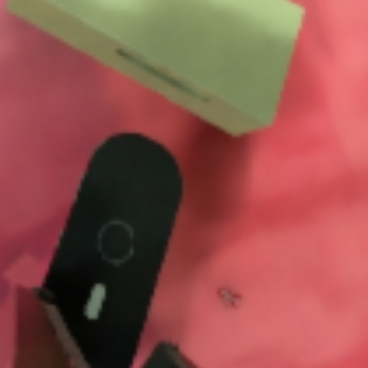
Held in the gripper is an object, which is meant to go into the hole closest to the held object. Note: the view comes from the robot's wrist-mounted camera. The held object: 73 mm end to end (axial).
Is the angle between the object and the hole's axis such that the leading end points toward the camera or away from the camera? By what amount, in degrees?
Toward, 2 deg
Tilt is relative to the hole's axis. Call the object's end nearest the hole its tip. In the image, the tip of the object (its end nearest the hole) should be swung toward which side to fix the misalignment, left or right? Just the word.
right
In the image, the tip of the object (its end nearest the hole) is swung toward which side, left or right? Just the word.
left
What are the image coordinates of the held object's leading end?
(149, 138)
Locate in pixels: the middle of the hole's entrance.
(163, 76)
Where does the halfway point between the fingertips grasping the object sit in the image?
(81, 353)
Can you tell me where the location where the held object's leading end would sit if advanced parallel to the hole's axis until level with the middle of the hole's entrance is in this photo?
(167, 90)
